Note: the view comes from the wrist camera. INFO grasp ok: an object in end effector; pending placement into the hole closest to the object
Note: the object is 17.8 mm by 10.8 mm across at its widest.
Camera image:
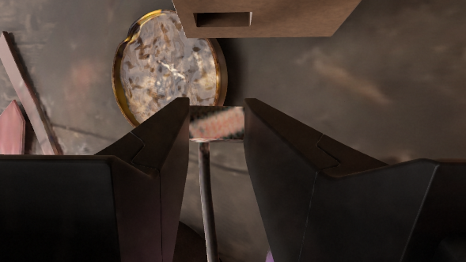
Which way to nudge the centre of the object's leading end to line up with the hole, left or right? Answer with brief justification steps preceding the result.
Leading end at (216, 109), hole at (222, 20)
Gap along the axis ≈ 30.0 mm
Pushed straight in, it lands at (217, 22)
Its miss has a component of 5.4 px left
Scale that way ≈ 2.94 px/mm
Offset = 5.4 / 2.94 = 1.8 mm
Answer: right
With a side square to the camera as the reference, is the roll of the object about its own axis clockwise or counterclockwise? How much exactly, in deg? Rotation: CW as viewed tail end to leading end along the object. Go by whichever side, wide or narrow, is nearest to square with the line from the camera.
counterclockwise, 3°
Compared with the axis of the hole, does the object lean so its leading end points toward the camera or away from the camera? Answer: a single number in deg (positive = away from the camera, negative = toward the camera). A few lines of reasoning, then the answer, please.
If it were straight, the object would be seen about 82° from end-on
It's seen about 78° from end-on
Its tail end leans 82 - 78 = 4° toward the camera, so its leading end points away from the camera
Answer: +4
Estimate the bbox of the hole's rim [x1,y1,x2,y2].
[192, 11, 252, 27]
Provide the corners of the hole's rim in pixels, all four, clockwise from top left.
(192, 12), (252, 11), (250, 26), (196, 27)
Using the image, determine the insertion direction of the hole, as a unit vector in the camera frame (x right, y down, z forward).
[0.02, -0.98, 0.19]
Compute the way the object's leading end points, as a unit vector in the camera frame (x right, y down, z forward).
[0.04, -0.97, 0.26]
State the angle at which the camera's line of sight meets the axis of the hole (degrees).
67°
